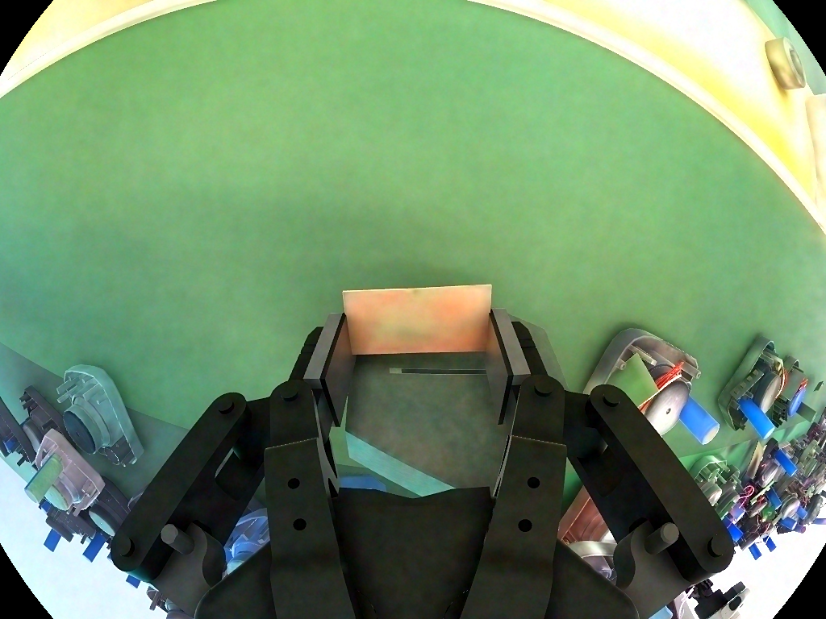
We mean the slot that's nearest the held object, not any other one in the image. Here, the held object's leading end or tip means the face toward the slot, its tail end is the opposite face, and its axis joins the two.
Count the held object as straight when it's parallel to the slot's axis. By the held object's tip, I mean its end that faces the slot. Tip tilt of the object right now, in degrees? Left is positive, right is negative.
-15°
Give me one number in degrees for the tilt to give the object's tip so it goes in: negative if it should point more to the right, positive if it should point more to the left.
+15°
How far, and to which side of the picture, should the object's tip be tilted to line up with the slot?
15° to the left
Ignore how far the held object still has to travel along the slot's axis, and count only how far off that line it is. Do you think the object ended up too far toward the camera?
Yes
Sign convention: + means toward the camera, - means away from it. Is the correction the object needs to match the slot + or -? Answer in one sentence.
The correction is -.
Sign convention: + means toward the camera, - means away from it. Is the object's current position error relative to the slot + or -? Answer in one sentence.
The error is +.
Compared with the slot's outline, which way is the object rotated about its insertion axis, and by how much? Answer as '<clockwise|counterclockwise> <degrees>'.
clockwise 6
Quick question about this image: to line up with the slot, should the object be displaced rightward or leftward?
It should be displaced rightward.
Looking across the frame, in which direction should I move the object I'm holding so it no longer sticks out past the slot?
To the right.
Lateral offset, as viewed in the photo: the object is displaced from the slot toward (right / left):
Left
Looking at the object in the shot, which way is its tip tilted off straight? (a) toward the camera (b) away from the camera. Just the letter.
a
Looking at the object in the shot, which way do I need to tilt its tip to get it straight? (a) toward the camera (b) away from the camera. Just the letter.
b
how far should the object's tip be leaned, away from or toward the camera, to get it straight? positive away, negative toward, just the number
+15°
